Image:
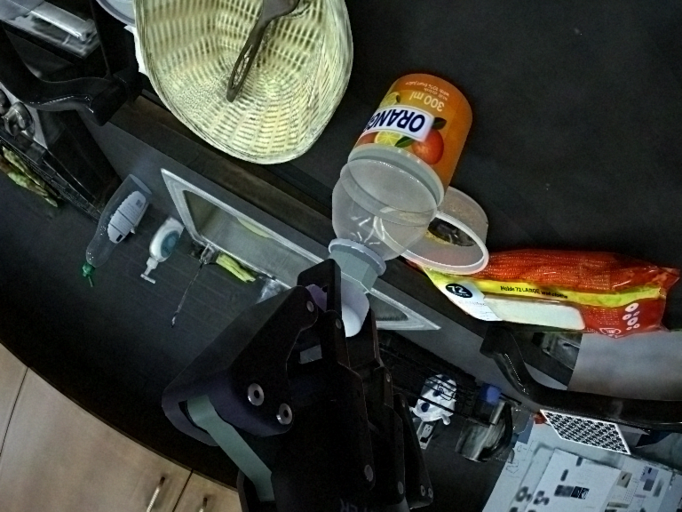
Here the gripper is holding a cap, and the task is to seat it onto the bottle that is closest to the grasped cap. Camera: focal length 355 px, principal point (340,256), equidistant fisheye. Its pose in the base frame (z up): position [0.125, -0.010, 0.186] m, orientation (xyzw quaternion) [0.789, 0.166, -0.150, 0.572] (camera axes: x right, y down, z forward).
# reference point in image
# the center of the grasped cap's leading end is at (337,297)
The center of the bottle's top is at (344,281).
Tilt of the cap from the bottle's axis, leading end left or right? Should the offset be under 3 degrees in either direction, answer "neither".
neither
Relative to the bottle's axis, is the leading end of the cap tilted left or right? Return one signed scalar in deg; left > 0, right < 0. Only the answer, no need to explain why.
+0.7
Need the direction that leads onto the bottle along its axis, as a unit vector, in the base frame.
[0.00, 0.00, -1.00]
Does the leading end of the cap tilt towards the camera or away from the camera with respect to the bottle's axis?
Away
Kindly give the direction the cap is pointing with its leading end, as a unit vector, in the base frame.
[-0.01, -0.39, -0.92]
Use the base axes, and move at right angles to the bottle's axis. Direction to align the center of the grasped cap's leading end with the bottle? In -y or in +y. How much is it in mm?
+y, 0.1 mm
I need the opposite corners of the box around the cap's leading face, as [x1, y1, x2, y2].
[307, 274, 369, 317]
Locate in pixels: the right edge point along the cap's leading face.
(367,311)
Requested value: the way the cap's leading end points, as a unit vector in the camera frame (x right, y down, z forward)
[0.35, -0.68, 0.65]
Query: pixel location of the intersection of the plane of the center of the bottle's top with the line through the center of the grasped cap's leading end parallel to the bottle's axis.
(345,282)
